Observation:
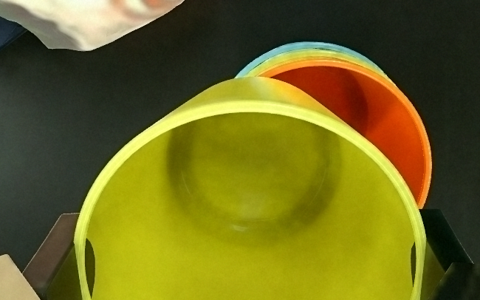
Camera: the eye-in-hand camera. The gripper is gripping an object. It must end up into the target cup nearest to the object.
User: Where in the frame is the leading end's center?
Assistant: (253, 160)
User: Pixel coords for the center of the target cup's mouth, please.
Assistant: (316, 176)
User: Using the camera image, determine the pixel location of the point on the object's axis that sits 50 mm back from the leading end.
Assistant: (252, 217)
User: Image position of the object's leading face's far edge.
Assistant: (261, 230)
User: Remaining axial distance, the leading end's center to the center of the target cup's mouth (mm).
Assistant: 0.8 mm
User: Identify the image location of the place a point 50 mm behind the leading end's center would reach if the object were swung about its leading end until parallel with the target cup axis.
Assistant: (250, 216)
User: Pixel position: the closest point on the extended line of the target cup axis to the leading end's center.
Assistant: (316, 177)
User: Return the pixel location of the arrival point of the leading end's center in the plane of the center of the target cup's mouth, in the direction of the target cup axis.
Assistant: (253, 159)
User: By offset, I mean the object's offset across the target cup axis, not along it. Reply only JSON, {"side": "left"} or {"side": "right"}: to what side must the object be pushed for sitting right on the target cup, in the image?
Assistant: {"side": "right"}
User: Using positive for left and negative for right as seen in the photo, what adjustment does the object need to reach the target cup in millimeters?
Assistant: -20.5 mm
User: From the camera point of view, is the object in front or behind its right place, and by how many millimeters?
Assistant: In front, 7.9 mm
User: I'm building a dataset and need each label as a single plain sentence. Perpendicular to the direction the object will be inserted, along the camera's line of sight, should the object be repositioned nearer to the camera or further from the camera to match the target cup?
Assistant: It should be repositioned further from the camera.
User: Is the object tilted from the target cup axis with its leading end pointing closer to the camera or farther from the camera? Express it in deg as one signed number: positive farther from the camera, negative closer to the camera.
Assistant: -1
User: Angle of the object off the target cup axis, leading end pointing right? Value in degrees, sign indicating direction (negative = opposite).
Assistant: 0
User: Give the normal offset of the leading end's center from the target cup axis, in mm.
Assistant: 21.9 mm
